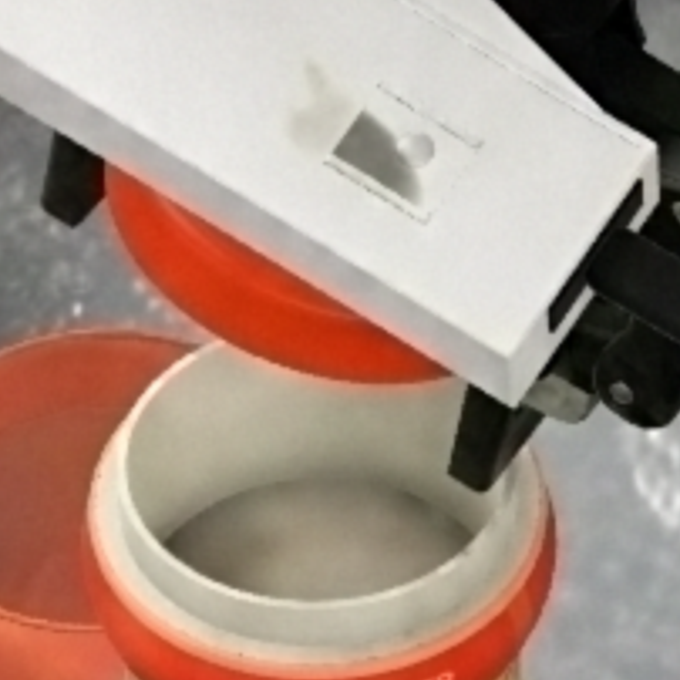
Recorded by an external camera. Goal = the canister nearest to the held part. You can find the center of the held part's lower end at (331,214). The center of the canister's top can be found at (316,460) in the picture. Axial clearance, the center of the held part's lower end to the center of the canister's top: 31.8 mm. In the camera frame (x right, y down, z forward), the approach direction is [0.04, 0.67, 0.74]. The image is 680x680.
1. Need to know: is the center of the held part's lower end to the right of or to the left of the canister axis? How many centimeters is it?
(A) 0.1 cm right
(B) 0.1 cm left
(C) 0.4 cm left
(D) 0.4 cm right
D
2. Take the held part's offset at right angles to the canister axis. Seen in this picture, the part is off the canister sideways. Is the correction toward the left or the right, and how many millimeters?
Toward the left, 4 mm
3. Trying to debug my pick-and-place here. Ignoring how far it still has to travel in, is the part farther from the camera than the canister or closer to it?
Farther
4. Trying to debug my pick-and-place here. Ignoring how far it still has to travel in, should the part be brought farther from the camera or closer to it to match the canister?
Closer
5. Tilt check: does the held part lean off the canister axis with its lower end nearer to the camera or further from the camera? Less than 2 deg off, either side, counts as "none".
none
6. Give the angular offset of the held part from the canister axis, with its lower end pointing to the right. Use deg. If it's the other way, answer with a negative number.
-15.9
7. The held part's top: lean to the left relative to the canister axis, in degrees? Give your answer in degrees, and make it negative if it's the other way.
-15.9
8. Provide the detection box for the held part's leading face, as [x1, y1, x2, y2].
[103, 50, 556, 387]
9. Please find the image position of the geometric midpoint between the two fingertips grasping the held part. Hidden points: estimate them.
(284,343)
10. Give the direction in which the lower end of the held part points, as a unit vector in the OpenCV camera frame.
[-0.24, 0.65, 0.72]
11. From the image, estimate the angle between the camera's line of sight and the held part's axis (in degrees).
47.9
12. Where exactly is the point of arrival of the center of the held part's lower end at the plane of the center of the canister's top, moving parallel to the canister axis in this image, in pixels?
(335,356)
